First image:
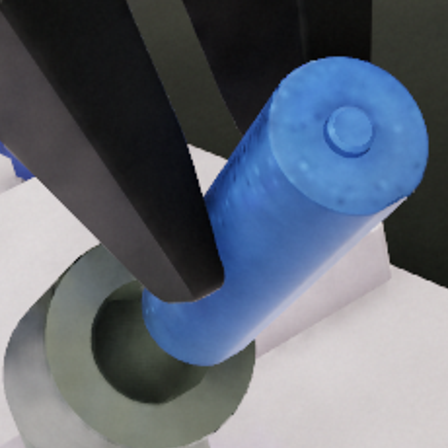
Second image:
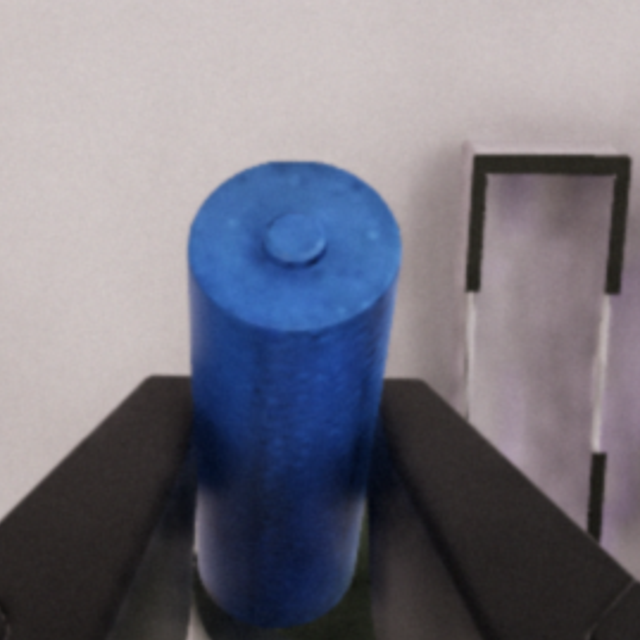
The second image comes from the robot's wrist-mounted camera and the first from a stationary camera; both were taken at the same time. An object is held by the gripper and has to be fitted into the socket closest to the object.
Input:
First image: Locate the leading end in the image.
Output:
(198, 309)

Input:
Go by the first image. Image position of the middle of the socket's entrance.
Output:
(152, 340)

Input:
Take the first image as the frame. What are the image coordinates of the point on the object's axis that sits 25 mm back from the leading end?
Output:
(261, 237)

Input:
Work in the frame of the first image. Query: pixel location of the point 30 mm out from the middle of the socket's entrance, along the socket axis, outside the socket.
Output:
(237, 287)

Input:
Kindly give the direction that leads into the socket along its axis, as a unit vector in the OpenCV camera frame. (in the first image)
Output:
[-0.23, 0.16, 0.96]

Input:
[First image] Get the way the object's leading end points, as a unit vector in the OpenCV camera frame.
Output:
[-0.17, 0.25, 0.95]

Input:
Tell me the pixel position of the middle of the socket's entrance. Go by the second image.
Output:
(335, 578)

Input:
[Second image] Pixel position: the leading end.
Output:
(275, 559)

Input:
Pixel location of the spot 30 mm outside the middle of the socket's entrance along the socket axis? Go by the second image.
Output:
(351, 385)

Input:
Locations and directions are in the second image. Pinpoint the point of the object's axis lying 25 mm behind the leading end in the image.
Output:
(281, 425)

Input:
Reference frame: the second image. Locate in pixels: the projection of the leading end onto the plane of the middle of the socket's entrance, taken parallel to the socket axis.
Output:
(275, 582)

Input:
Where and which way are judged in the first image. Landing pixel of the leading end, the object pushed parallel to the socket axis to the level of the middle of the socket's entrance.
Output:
(188, 315)

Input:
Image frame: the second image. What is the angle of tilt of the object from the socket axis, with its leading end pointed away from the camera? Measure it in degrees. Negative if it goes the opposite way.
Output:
+6

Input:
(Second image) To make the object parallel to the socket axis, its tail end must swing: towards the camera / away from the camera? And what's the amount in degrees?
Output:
6° away

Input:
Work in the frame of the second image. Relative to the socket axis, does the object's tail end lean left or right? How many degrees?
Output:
1° right

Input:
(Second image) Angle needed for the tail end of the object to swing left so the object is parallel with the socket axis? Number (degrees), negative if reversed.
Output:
+1

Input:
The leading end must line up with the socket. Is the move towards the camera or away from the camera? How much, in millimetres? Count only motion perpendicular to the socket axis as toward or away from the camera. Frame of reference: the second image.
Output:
0.8 mm away
